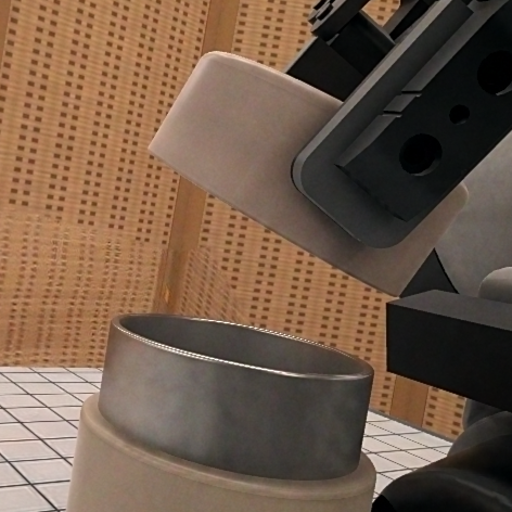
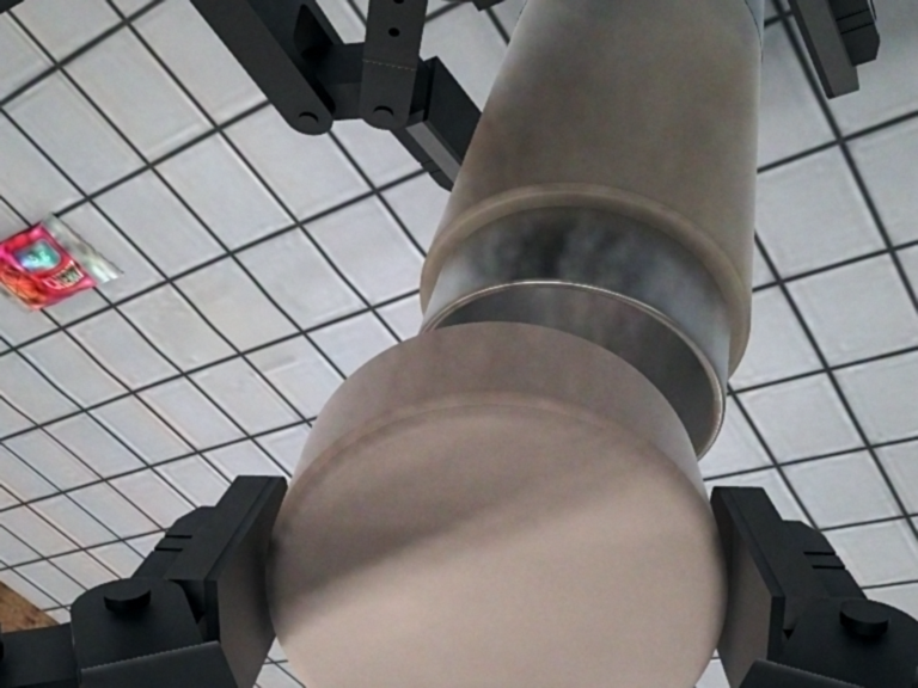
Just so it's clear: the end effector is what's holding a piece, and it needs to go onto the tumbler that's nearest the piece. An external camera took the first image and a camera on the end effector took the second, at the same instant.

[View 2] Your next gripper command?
Tilt the piece's rear end 7° left and 23° away from the camera, pivoting on its leading end. Shift the piece 6.7 mm right and 3.0 mm away from the camera. Then guide it straight on.
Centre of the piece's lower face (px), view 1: (266, 219)
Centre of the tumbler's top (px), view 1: (236, 339)
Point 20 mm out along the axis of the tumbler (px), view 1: (251, 250)
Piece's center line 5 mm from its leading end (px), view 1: (278, 200)
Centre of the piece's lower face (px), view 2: (497, 504)
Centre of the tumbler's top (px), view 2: (562, 399)
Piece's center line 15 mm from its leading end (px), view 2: (495, 561)
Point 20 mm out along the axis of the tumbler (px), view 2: (543, 488)
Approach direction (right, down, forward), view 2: [0.22, -0.70, 0.68]
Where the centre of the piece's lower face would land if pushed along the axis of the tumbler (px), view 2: (528, 379)
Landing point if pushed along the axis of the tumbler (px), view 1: (247, 336)
